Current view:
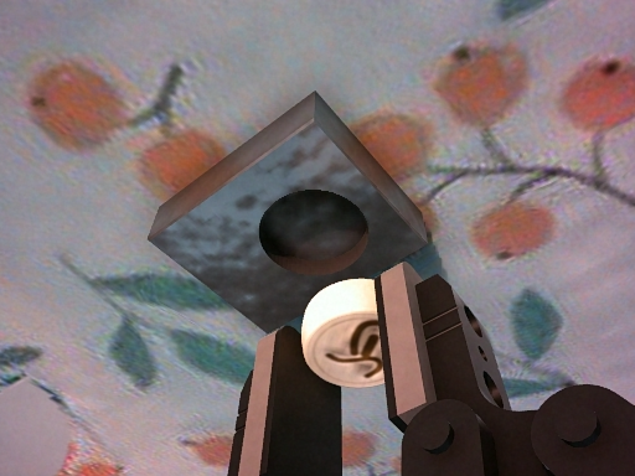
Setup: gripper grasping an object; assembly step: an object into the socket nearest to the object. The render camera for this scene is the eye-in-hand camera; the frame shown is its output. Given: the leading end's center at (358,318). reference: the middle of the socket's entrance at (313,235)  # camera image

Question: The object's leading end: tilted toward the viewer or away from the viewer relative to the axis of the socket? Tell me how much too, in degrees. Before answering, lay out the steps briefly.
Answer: If it were straight, the object would be seen about 47° from end-on
It's seen about 45° from end-on
Its tail end leans 47 - 45 = 2° toward the viewer, so its leading end points away from the viewer
=> away, 2°
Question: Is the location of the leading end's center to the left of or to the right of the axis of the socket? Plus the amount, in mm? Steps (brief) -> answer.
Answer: Leading end at (358,318), socket at (313,235)
Gap along the axis ≈ 24.9 mm
Pushed straight in, it lands at (354,246)
Its miss has a component of 41.0 px to the right
Scale that way ≈ 3.94 px/mm
Offset = 41.0 / 3.94 = 10.4 mm
=> right, 10.4 mm
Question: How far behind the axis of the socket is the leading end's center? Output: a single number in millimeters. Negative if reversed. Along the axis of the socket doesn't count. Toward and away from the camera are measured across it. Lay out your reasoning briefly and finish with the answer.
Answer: Leading end at (358,318), socket at (313,235)
Gap along the axis ≈ 24.9 mm
Pushed straight in, it lands at (354,246)
Its miss has a component of 12.0 px away from the viewer
Scale that way ≈ 3.03 px/mm
Offset = 12.0 / 3.03 = 4.0 mm
=> 4.0
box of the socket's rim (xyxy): [258, 190, 368, 275]
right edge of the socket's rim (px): (368,234)
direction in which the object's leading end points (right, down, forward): [0.00, -0.60, 0.80]
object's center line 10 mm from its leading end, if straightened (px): (360,353)
